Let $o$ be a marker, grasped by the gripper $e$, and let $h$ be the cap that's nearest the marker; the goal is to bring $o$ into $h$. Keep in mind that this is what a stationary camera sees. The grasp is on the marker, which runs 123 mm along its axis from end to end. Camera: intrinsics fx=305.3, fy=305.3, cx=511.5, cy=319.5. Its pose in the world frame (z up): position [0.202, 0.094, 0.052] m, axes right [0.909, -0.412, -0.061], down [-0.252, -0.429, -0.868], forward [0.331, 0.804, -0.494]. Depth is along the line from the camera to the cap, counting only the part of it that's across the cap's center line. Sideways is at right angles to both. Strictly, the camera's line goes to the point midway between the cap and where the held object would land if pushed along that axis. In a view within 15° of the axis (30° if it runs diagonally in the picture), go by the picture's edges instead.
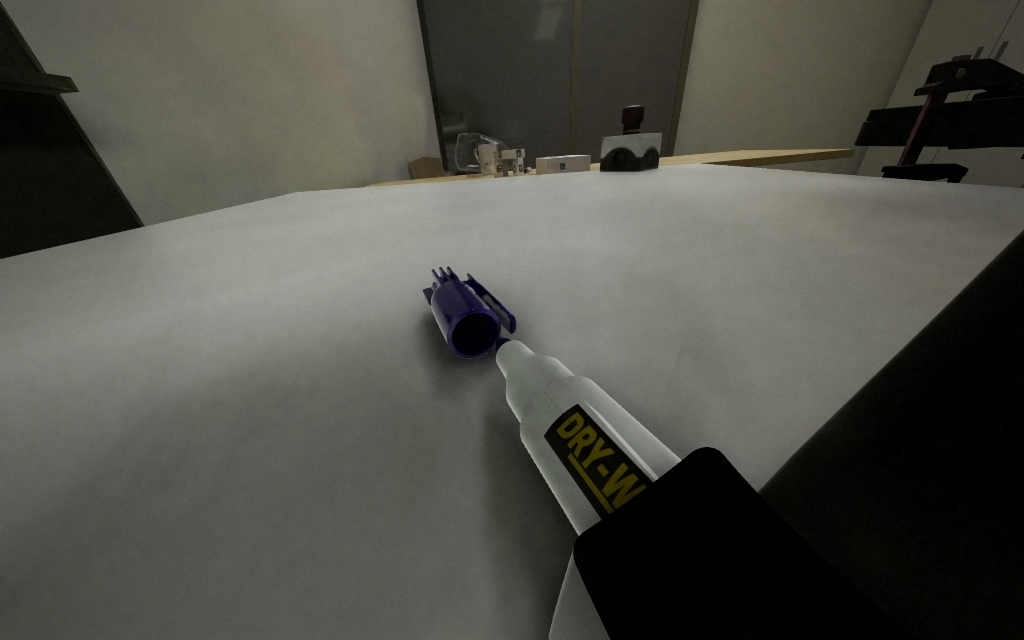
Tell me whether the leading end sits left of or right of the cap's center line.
right
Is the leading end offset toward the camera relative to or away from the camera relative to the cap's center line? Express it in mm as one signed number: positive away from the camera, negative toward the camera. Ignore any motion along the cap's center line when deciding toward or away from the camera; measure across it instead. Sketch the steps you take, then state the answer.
Leading end at (498,340), cap at (475,334)
Gap along the axis ≈ 11.2 mm
Pushed straight in, it lands at (483,320)
Its miss has a component of 7.2 px toward the camera
Scale that way ≈ 3.07 px/mm
Offset = 7.2 / 3.07 = 2.3 mm
So: -2.3
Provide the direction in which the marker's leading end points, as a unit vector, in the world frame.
[0.01, 1.00, -0.06]
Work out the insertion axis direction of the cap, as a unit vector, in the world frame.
[0.00, 1.00, 0.00]
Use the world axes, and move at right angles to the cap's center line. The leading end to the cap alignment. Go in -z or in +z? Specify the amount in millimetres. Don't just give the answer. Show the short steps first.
Move right ≈ -4.0 mm, along [0.91, 0.00, 0.41]
Move away from the camera ≈ 2.3 mm, along [0.41, 0.00, -0.91]
z: -4.0 × 0.41 + 2.3 × -0.91 = -3.7 mm
So: -z, 3.7 mm
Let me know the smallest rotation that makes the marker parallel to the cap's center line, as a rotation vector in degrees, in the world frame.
[4, 0, 1]
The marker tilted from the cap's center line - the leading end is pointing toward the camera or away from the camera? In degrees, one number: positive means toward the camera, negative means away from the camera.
-4
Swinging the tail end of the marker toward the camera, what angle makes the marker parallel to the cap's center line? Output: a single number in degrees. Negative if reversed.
-4
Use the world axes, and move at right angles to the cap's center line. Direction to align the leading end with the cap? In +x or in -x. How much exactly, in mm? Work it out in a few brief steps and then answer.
Move right ≈ -4.0 mm, along [0.91, 0.00, 0.41]
Move away from the camera ≈ 2.3 mm, along [0.41, 0.00, -0.91]
x: -4.0 × 0.91 + 2.3 × 0.41 = -2.7 mm
So: -x, 2.7 mm
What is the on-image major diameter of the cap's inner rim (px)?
49 px
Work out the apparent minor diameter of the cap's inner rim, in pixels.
40 px
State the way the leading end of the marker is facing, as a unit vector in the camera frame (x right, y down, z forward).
[-0.39, -0.38, 0.84]
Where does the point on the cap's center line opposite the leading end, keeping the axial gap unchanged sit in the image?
(489,356)
